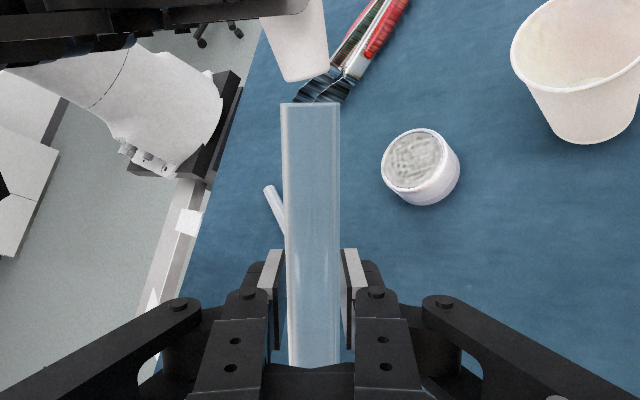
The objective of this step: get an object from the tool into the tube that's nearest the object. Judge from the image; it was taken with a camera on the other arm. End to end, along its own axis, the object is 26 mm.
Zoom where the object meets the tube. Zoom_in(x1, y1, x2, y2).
zoom_in(240, 0, 380, 140)
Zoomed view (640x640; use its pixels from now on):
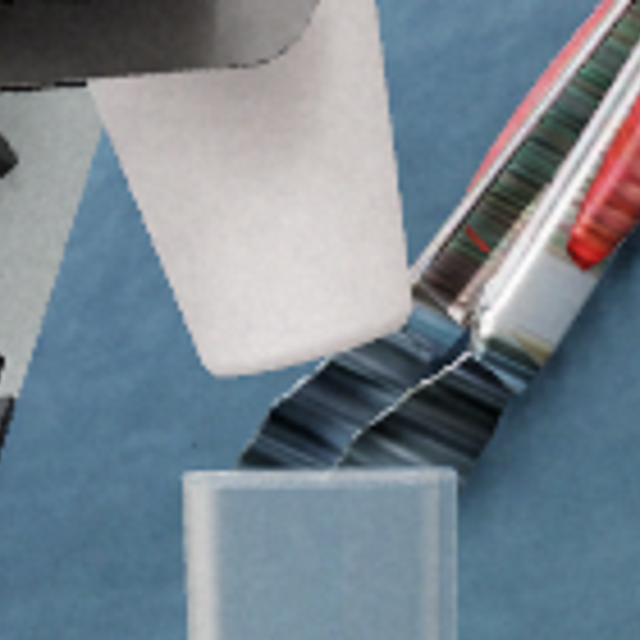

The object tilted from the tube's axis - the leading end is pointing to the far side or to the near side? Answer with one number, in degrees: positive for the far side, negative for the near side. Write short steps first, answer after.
If it were straight, the object would be seen about 94° from end-on
It's seen about 83° from end-on
Its tail end leans 94 - 83 = 11° to the near side, so its leading end points to the far side
Answer: 11

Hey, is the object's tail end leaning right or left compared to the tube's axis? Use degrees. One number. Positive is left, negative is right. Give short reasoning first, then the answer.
Leading end at [310, 346]
10 mm back along its center line: [272, 199]
If it were straight, that would be at [308, 195]
The difference has a component of 36.0 px left
At about 14.58 px/mm, that's 36.0 / 14.58 = 2.5 mm
Its tail end leans asin(2.5 / 10) = 14° that way, so its leading end points right
Answer: 14

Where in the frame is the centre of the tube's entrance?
[320, 470]

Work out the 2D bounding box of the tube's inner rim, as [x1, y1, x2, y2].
[199, 468, 441, 471]

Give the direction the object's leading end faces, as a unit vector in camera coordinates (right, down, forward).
[0.25, 0.88, 0.41]

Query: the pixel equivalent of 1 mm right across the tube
13.1

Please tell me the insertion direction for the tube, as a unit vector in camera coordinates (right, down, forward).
[0.01, 0.97, 0.24]

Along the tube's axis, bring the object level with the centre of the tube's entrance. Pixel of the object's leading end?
[312, 470]
